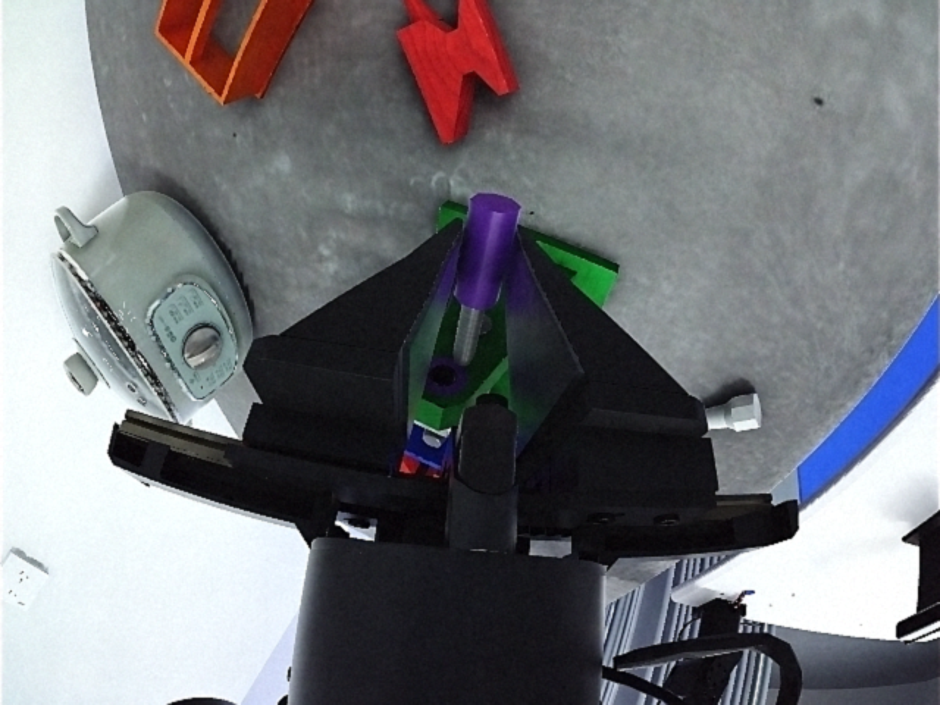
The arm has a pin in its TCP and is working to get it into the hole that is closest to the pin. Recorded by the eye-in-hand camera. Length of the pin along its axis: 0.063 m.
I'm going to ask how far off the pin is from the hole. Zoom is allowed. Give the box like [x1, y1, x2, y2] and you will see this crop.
[380, 260, 530, 410]
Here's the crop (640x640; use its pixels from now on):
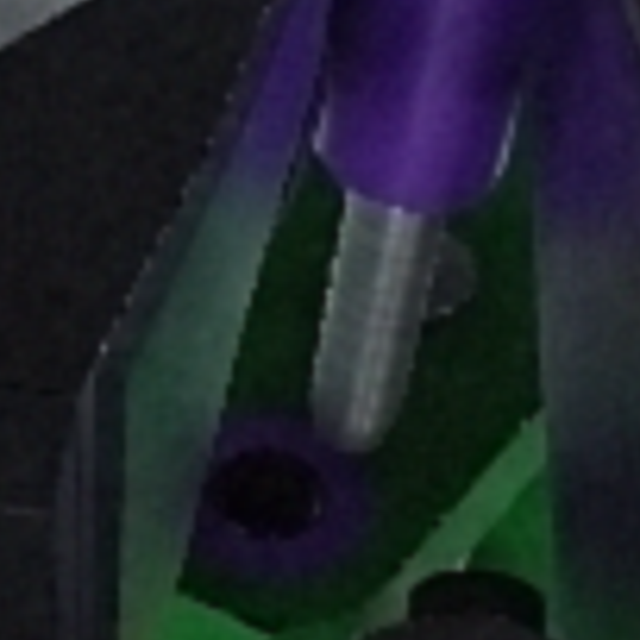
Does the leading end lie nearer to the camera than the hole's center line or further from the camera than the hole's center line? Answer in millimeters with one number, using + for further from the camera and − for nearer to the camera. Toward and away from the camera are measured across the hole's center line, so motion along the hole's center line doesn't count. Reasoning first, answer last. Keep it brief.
Leading end at (348, 432), hole at (269, 494)
Gap along the axis ≈ 1.9 mm
Pushed straight in, it lands at (345, 446)
Its miss has a component of 60.9 px further from the camera
Scale that way ≈ 8.63 px/mm
Offset = 60.9 / 8.63 = 7.1 mm
So: 7.1
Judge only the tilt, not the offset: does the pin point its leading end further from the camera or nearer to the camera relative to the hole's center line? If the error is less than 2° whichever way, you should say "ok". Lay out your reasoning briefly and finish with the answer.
If it were straight, the pin would be seen about 43° from end-on
It's seen about 48° from end-on
Its tail end leans 48 - 43 = 5° further from the camera, so its leading end points nearer to the camera
So: Nearer
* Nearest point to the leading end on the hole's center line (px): (272, 479)
